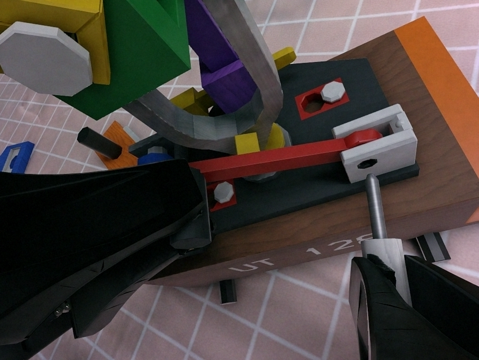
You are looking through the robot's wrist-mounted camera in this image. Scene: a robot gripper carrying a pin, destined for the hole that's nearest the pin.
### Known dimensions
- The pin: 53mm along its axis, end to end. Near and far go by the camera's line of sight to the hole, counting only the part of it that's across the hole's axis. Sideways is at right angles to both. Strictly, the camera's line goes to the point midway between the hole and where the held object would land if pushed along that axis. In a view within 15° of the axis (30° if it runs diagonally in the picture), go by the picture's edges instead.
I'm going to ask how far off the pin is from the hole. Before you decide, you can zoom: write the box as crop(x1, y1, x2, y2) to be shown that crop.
crop(310, 120, 450, 260)
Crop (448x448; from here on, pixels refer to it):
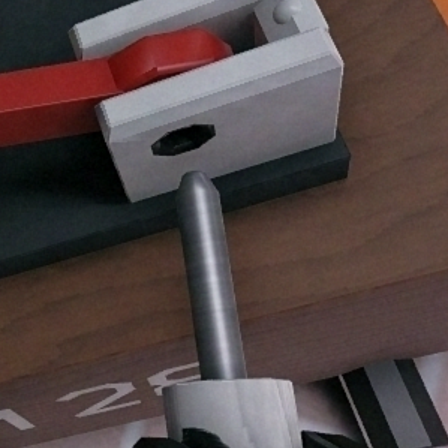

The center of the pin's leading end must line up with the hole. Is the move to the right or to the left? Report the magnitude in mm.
0.2 mm right

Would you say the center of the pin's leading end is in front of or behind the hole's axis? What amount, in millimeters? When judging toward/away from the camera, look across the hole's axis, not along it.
2.3 mm in front

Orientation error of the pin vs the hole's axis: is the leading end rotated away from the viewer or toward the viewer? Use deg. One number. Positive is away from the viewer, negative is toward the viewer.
-6

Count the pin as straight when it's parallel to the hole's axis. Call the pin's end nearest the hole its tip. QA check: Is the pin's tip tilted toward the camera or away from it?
The tip is tilted 6° toward the camera.

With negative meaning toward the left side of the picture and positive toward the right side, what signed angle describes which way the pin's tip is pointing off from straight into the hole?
+11°

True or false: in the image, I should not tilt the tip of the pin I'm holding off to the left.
False
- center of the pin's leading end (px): (193, 172)
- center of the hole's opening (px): (182, 140)
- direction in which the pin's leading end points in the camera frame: [-0.02, -0.96, 0.28]
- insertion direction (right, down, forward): [-0.14, -0.88, 0.45]
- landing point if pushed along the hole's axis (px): (178, 133)
